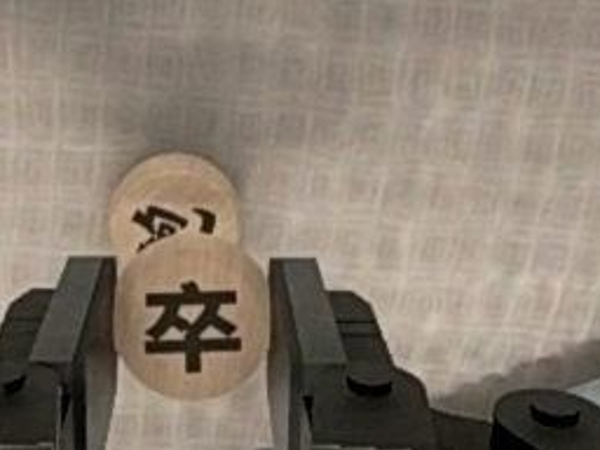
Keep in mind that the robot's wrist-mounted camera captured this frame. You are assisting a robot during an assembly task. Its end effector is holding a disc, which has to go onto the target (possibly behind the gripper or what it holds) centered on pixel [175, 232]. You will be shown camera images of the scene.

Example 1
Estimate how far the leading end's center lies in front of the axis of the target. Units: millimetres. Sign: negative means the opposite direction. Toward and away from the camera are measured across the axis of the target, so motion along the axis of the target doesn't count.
2
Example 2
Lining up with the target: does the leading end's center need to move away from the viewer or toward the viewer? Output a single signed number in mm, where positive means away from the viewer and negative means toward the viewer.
2
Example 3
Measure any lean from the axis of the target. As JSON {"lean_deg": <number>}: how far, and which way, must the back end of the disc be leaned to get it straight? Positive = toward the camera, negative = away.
{"lean_deg": -11}
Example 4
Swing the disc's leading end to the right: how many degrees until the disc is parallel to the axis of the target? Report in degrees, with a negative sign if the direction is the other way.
-1
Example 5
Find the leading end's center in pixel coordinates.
(193,303)
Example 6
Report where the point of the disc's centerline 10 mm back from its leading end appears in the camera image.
(192,325)
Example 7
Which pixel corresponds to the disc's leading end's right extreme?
(269,305)
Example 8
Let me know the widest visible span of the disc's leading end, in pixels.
152
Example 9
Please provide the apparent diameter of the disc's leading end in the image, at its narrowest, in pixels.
146
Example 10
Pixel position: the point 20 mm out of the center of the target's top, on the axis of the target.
(172,285)
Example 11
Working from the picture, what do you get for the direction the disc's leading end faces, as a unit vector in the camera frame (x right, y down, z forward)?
[-0.01, -0.15, 0.99]
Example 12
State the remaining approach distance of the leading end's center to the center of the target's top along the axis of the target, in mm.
30 mm
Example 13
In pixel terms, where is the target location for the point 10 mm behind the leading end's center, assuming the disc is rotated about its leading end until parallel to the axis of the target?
(193,338)
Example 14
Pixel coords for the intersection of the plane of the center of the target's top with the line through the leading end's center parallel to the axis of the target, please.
(193,220)
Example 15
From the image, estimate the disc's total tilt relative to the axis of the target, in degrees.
11
